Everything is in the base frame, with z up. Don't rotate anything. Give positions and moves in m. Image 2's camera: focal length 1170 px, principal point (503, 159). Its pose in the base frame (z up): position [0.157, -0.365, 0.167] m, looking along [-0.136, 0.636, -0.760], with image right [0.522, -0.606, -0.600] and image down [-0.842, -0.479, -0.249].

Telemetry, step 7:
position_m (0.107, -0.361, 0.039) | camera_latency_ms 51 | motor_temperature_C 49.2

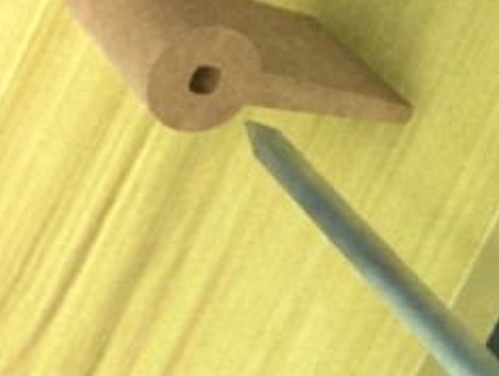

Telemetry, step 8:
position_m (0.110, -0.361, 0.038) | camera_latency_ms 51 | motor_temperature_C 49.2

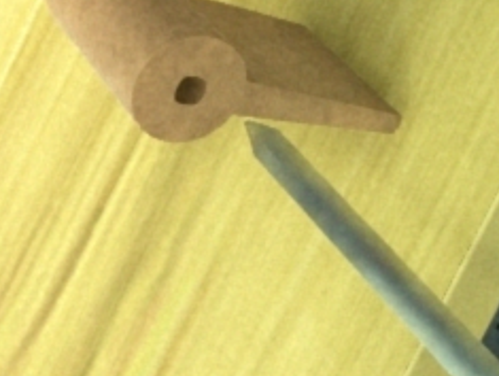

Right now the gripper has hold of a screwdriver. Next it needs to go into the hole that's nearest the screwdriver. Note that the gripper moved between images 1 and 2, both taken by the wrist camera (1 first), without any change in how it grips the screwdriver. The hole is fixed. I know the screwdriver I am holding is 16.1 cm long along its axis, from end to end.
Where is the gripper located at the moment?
(0.110, -0.361, 0.038)
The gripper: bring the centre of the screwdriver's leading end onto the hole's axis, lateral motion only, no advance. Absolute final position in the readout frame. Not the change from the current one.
(0.106, -0.361, 0.037)
